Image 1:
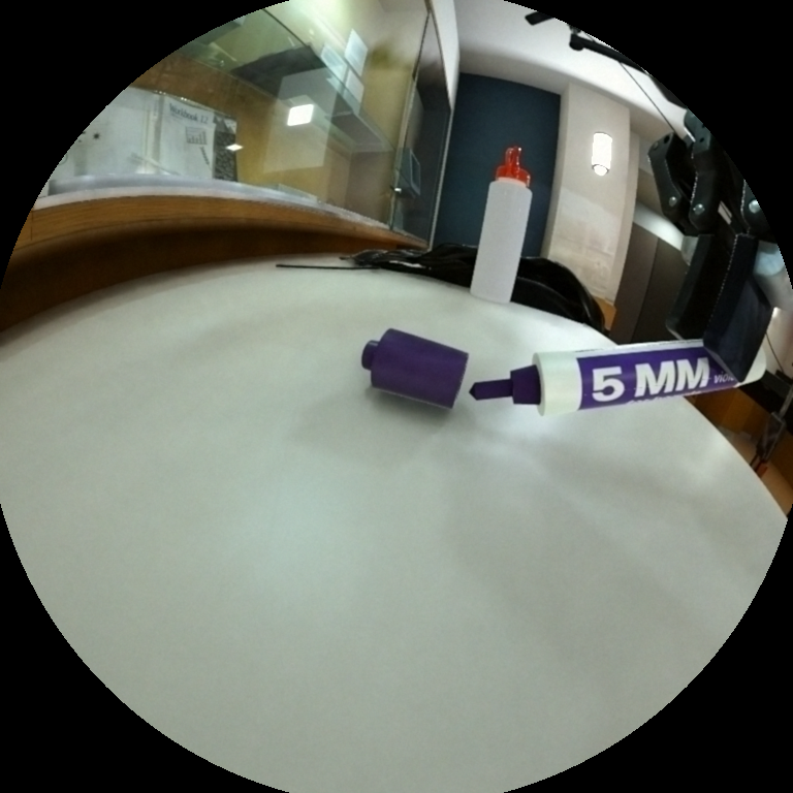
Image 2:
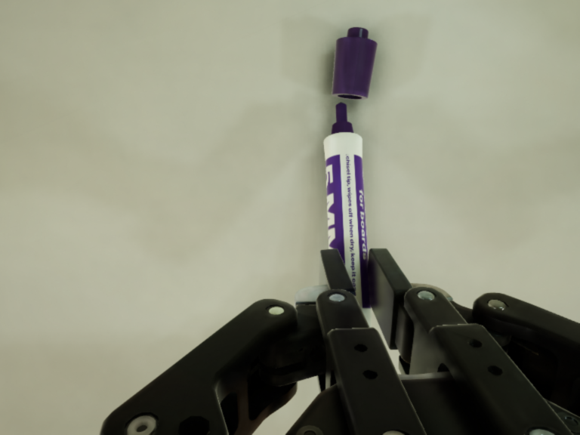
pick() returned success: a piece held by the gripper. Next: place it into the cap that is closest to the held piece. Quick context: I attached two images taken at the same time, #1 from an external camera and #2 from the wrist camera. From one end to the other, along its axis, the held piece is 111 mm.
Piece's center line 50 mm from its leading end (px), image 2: (346, 206)
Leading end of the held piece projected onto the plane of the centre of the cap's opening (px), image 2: (341, 96)
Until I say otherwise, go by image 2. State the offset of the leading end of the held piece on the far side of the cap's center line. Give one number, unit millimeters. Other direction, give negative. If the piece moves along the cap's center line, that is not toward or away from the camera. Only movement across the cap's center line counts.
0.2
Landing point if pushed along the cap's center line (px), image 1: (459, 389)
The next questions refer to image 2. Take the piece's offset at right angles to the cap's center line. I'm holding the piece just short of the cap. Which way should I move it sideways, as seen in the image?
Right.
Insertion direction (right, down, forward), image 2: [0.11, -0.98, -0.14]
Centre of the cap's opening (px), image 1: (461, 381)
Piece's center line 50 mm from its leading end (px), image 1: (636, 373)
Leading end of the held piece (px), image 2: (340, 101)
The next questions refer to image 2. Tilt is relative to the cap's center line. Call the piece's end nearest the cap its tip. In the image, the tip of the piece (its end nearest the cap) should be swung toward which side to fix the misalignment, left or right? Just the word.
right
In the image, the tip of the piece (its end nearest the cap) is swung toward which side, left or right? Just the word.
left
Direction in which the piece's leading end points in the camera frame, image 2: [-0.01, -0.97, 0.25]
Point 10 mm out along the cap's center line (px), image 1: (495, 392)
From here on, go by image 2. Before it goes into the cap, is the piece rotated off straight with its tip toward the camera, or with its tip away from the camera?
It's rotated with its tip away from the camera.
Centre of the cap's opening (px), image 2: (349, 96)
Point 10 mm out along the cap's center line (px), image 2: (346, 119)
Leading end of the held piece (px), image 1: (468, 392)
